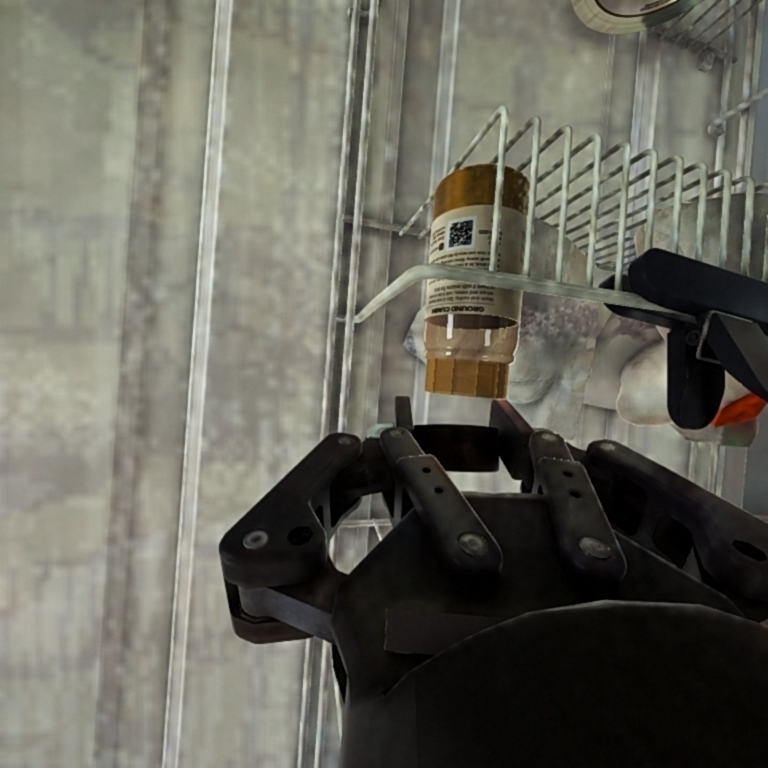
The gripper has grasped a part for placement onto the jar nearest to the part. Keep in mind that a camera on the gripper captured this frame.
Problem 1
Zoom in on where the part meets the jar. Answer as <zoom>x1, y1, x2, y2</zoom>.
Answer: <zoom>390, 330, 600, 540</zoom>
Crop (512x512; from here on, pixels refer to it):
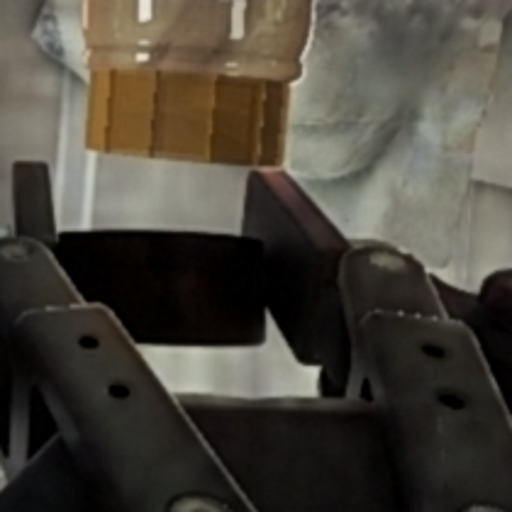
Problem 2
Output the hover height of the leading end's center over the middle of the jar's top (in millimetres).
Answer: 17.3 mm
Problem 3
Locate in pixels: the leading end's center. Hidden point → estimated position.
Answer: (147, 240)
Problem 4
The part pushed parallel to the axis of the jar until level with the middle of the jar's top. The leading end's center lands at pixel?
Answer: (155, 155)
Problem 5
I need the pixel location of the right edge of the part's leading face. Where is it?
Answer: (264, 243)
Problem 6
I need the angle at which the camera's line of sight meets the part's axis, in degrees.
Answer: 85 deg
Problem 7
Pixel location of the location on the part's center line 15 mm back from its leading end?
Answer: (148, 317)
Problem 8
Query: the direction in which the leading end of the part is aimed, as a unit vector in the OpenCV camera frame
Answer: [0.04, -0.98, 0.21]
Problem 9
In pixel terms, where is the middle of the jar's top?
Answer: (181, 157)
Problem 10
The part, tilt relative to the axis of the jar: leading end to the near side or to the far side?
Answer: far side
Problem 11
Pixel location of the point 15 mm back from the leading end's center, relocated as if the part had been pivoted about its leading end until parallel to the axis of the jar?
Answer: (141, 314)
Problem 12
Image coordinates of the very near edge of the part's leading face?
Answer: (144, 229)
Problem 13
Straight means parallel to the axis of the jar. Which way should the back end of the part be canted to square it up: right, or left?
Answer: It should be canted left.
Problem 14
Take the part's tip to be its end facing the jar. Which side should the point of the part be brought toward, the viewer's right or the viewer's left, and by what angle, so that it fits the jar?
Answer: The viewer's right, 5°
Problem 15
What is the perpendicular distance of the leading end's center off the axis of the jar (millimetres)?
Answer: 5.3 mm
